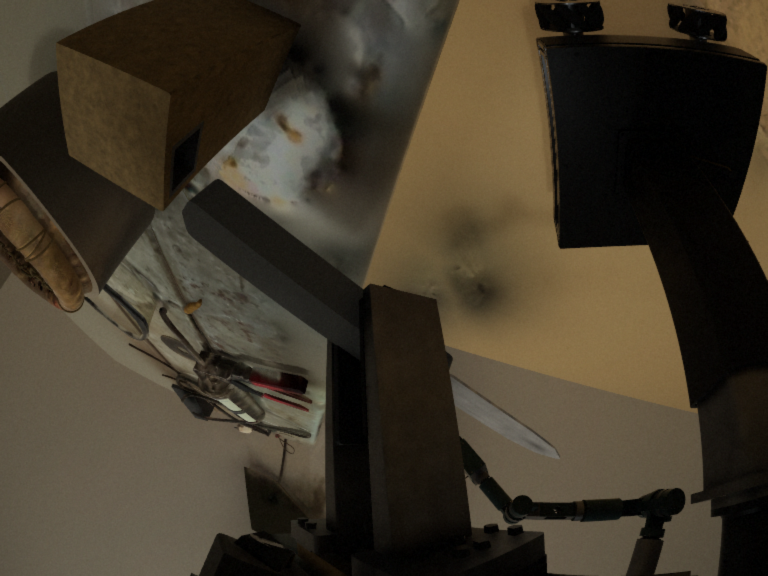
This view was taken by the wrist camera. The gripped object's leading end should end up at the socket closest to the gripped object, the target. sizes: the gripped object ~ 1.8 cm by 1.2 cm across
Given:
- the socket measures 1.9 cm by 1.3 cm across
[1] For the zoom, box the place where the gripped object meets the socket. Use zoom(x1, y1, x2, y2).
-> zoom(110, 90, 390, 370)
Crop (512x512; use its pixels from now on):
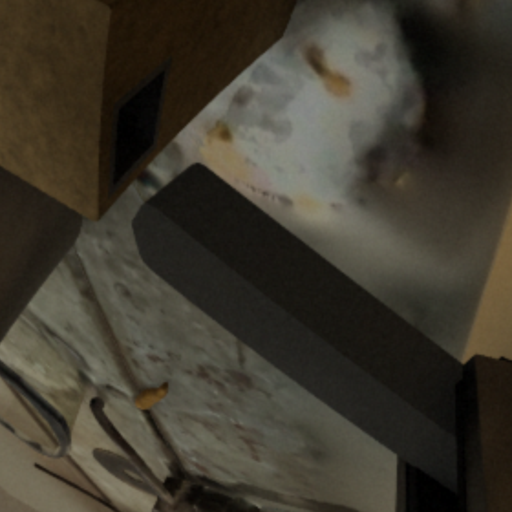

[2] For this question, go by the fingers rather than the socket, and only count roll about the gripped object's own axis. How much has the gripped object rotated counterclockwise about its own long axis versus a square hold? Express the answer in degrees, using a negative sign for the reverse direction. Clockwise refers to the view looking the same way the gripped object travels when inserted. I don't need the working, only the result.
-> +2

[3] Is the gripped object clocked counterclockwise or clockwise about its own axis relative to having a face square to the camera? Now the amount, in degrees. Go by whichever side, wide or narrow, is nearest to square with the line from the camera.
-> Clockwise, 31°

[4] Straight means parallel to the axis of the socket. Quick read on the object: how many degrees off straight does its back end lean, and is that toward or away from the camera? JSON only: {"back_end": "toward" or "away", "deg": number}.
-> {"back_end": "toward", "deg": 6}

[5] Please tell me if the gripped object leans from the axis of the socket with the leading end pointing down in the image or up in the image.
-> Up

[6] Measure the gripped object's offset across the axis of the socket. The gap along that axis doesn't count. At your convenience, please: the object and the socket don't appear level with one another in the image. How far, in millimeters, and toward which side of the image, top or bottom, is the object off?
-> Toward the bottom, 9.7 mm

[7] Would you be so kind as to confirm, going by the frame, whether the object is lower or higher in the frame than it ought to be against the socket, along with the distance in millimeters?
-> Lower, 9.7 mm

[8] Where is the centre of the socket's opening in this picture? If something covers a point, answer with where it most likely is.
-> (137, 128)

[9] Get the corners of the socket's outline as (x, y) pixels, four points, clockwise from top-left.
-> (118, 109), (165, 68), (153, 143), (113, 185)

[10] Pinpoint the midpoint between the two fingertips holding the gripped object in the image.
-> (492, 410)

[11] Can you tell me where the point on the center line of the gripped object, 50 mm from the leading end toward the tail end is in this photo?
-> (382, 377)

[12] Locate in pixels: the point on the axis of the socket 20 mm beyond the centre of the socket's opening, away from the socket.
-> (228, 178)

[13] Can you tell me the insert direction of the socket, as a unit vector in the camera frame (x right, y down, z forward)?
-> [-0.83, -0.46, -0.30]

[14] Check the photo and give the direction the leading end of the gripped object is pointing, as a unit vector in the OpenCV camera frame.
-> [-0.78, -0.59, -0.20]

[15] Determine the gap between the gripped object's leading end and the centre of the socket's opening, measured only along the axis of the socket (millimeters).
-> 10.6 mm

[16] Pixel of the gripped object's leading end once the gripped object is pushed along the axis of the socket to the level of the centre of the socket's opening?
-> (108, 176)
